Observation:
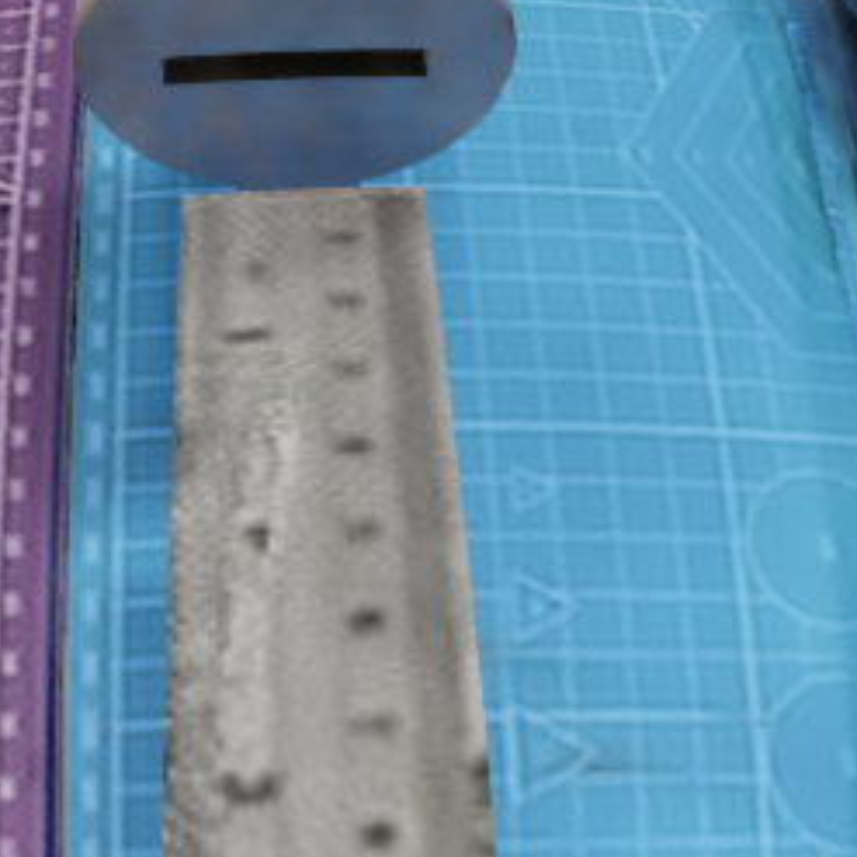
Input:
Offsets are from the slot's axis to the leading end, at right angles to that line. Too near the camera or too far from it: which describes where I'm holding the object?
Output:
Too far from it.
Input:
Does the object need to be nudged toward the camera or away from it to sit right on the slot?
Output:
Toward it
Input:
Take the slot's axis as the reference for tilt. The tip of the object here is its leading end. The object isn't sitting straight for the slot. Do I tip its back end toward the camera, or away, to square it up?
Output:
Away
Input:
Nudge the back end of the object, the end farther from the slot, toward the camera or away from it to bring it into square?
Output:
Away from it
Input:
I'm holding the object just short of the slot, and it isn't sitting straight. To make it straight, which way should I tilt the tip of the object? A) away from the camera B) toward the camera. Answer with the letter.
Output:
B
